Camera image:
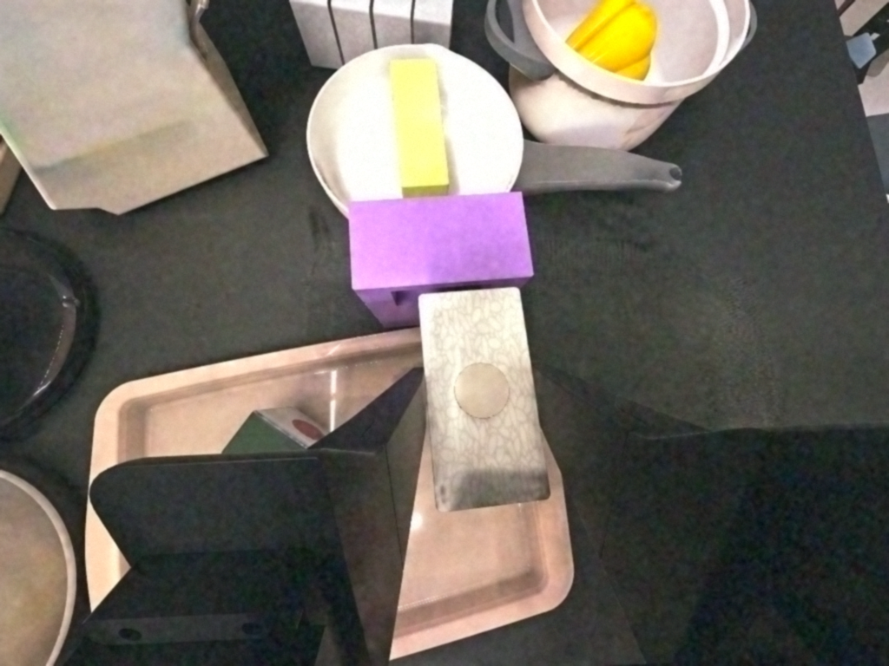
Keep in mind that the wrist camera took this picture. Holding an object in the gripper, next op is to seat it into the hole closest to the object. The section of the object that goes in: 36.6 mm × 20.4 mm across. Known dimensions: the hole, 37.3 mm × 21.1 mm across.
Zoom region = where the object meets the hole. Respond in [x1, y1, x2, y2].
[290, 280, 600, 590]
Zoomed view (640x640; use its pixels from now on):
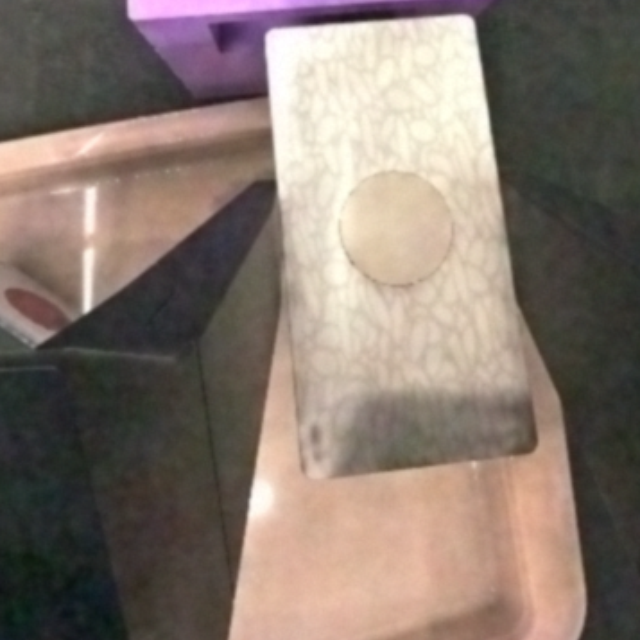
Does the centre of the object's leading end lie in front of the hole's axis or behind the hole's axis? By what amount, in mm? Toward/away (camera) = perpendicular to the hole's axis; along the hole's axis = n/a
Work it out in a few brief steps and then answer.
Leading end at (363, 38), hole at (311, 32)
Gap along the axis ≈ 3.1 mm
Pushed straight in, it lands at (361, 23)
Its miss has a component of 4.0 px toward the viewer
Scale that way ≈ 1.47 px/mm
Offset = 4.0 / 1.47 = 2.7 mm
Answer: In front, 2.7 mm
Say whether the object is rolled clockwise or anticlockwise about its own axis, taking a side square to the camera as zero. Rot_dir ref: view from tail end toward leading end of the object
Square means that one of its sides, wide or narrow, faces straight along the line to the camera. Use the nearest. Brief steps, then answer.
Across its leading end, its midline runs from (266, 45) to (458, 32)
Square to the camera, that would run from (267, 50) to (461, 26)
So it's rolled about 9° clockwise
Answer: Clockwise
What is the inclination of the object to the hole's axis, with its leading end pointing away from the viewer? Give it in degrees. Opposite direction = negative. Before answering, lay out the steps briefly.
Leading end at (363, 38)
50 mm back along its center line: (394, 317)
If it were straight, that would be at (392, 315)
The difference has a component of 3.1 px toward the viewer
At about 1.06 px/mm, that's 3.1 / 1.06 = 2.9 mm
Its tail end leans asin(2.9 / 50) = 3° that way, so its leading end points away from the viewer
Answer: 3
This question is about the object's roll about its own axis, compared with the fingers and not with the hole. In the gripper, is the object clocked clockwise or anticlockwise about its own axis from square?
Clockwise
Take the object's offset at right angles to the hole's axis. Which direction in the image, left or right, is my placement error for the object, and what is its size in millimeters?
Right, 9.7 mm
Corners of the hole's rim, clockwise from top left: (207, 23), (417, 7), (397, 39), (220, 53)
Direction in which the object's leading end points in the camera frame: [-0.09, -0.97, 0.21]
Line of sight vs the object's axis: 72°
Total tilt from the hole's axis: 3°
